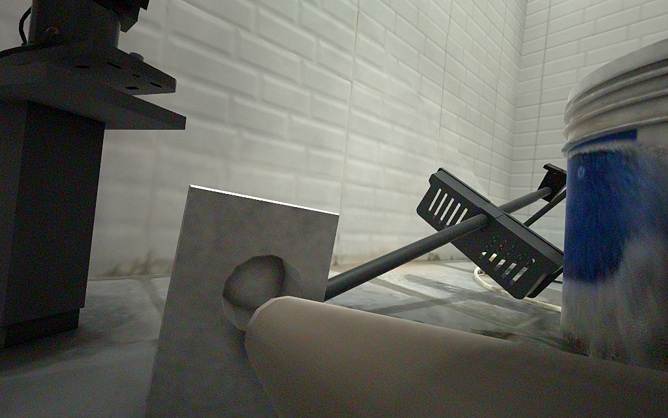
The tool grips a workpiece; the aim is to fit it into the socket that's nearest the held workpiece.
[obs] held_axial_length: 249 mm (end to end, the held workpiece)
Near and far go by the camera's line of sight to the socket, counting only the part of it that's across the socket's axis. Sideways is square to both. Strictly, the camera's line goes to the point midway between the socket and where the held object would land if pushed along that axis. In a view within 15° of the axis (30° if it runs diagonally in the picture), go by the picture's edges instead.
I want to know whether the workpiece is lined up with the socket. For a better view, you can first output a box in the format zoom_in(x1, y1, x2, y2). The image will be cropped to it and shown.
zoom_in(150, 128, 440, 418)
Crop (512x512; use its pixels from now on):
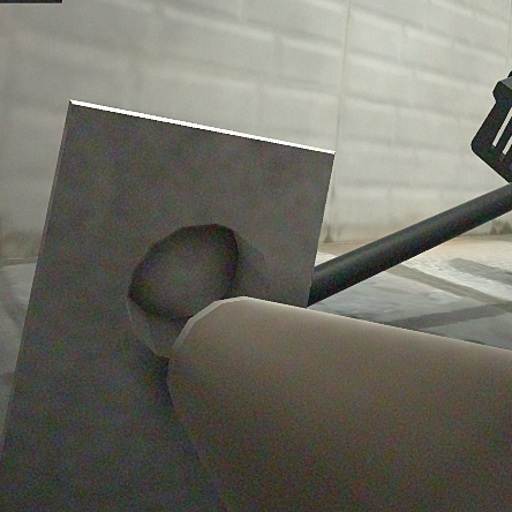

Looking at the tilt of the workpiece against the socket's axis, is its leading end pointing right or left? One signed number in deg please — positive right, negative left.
-8

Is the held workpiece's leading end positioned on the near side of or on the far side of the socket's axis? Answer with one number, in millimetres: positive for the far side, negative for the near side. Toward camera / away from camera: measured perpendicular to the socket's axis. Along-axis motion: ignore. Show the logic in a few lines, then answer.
Leading end at (235, 365), socket at (202, 292)
Gap along the axis ≈ 3.2 mm
Pushed straight in, it lands at (231, 358)
Its miss has a component of 71.0 px to the far side
Scale that way ≈ 4.71 px/mm
Offset = 71.0 / 4.71 = 15.1 mm
=> 15.1

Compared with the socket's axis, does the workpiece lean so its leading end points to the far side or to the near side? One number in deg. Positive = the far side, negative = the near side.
12

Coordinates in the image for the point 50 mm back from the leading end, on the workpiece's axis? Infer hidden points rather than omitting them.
(355, 442)

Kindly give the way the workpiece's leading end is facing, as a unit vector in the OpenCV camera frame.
[-0.41, 0.21, 0.89]
